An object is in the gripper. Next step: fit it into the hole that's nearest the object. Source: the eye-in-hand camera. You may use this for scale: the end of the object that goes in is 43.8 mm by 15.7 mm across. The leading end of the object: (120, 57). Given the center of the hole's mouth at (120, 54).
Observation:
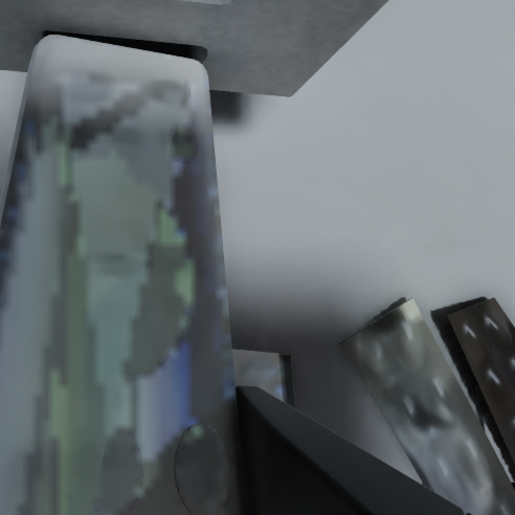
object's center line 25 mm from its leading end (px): (113, 156)
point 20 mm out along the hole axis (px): (115, 129)
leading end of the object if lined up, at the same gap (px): (119, 61)
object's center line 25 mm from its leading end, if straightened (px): (114, 157)
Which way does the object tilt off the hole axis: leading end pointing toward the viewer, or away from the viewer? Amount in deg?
1° away
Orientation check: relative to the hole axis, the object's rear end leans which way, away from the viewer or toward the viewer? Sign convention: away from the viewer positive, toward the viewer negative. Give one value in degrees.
-1
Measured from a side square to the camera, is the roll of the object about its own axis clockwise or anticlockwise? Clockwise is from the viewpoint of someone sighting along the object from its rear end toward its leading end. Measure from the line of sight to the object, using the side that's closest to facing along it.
clockwise
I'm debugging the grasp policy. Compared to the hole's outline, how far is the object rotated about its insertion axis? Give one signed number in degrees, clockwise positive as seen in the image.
8°
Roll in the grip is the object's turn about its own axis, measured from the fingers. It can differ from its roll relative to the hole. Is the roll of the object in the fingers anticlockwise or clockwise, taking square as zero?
clockwise
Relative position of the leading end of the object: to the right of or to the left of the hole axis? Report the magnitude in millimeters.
0.0 mm
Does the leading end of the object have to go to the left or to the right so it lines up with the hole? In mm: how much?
0.0 mm
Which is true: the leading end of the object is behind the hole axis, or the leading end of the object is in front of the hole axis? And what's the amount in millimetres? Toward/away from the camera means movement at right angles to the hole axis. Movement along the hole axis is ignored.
2.3 mm in front
